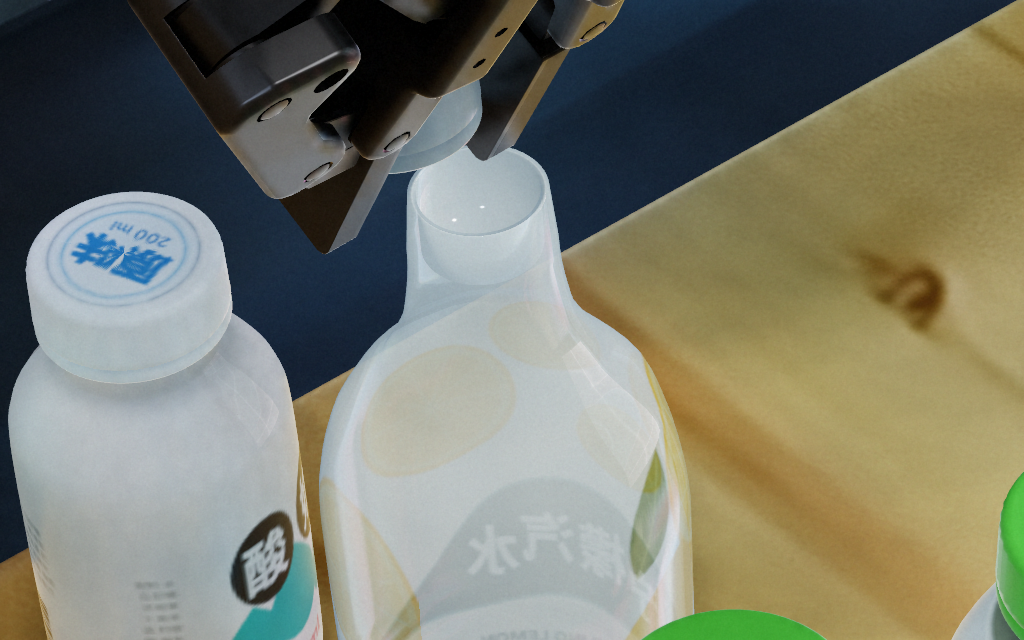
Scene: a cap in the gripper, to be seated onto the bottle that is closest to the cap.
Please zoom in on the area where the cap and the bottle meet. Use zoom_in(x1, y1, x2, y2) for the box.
zoom_in(140, 0, 660, 520)
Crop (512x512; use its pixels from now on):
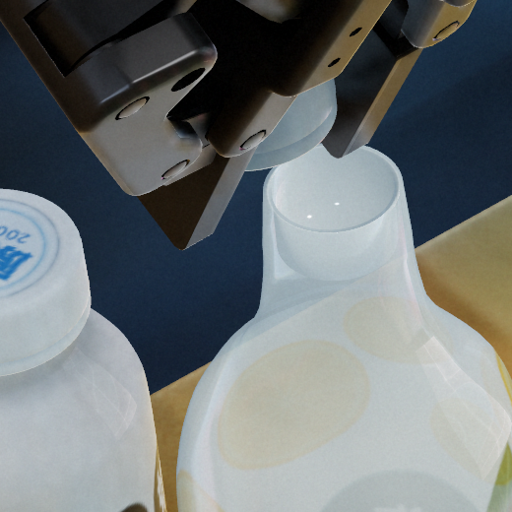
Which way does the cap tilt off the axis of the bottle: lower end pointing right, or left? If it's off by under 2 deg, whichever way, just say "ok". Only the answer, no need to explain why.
ok
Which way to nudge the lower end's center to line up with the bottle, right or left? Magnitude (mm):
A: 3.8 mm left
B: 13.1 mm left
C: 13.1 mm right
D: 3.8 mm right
C
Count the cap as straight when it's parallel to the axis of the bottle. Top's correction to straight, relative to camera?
2.0° toward the camera.
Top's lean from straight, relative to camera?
2.0° away from the camera.
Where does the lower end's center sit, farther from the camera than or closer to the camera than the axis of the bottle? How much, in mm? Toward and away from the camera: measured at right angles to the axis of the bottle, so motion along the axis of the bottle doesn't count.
farther, 1.2 mm
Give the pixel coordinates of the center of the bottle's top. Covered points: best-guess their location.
(332, 188)
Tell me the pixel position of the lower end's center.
(250, 116)
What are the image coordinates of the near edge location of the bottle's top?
(337, 235)
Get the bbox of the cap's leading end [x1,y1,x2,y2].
[163, 62, 336, 172]
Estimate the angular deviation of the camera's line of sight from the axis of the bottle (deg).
48.5 deg
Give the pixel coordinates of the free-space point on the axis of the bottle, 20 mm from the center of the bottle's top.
(325, 100)
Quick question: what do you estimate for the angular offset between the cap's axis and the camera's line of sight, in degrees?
51.6 deg
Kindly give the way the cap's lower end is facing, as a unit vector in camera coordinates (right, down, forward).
[0.09, 0.75, 0.66]
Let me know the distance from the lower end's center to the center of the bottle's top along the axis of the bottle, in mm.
16.9 mm
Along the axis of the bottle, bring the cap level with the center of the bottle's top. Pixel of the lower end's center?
(257, 190)
